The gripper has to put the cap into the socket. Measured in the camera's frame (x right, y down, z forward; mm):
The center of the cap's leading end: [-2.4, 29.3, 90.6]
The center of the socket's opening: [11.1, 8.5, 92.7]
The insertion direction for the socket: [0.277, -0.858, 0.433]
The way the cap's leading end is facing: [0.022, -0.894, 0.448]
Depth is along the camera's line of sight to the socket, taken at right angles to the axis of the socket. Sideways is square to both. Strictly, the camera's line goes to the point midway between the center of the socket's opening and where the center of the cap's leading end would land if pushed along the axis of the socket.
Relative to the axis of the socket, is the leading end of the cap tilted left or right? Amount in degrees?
15 deg left

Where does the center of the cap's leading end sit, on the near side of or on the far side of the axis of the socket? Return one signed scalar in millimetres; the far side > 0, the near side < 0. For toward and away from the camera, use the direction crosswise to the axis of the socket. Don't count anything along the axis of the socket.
7.7

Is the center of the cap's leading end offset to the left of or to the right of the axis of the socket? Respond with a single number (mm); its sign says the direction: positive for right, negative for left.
-7.4
